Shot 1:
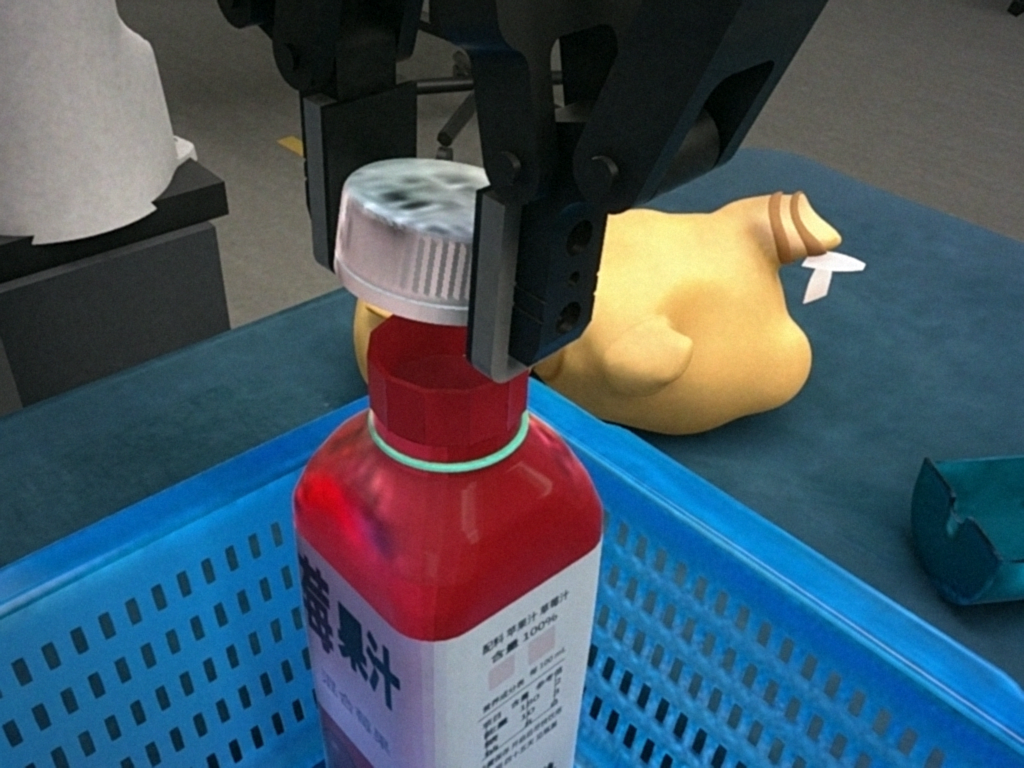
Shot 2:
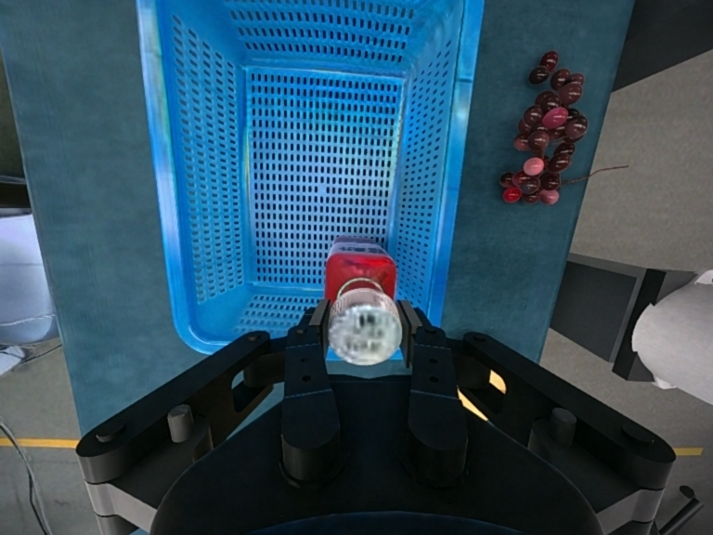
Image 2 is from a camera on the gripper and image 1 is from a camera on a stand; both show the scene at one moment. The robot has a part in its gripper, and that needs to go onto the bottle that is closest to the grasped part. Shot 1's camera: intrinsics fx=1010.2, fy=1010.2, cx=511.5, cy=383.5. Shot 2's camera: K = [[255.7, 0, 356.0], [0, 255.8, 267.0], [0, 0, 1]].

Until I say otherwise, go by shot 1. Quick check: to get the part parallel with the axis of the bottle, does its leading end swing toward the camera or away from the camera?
away
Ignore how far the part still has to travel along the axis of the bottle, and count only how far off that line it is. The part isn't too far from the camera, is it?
No, it isn't.
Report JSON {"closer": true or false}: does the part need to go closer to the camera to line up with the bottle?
{"closer": false}
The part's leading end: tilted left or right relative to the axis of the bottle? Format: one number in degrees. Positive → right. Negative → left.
-8
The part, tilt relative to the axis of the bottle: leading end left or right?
left
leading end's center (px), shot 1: x=438, y=275
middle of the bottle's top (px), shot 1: x=448, y=345
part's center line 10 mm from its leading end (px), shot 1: x=445, y=227
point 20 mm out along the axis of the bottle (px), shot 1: x=449, y=260
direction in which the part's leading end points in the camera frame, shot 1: [-0.17, 0.84, 0.51]
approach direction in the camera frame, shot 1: [-0.04, 0.81, 0.59]
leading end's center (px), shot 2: x=363, y=319
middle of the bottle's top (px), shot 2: x=362, y=311
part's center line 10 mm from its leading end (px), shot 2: x=364, y=329
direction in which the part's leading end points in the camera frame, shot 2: [0.00, -0.38, 0.93]
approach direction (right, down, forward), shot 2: [-0.04, -0.23, 0.97]
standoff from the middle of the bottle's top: 18 mm
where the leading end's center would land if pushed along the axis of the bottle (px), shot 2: x=361, y=306
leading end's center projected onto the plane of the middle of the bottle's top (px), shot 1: x=438, y=352
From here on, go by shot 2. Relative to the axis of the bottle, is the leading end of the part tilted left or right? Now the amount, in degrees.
4° right
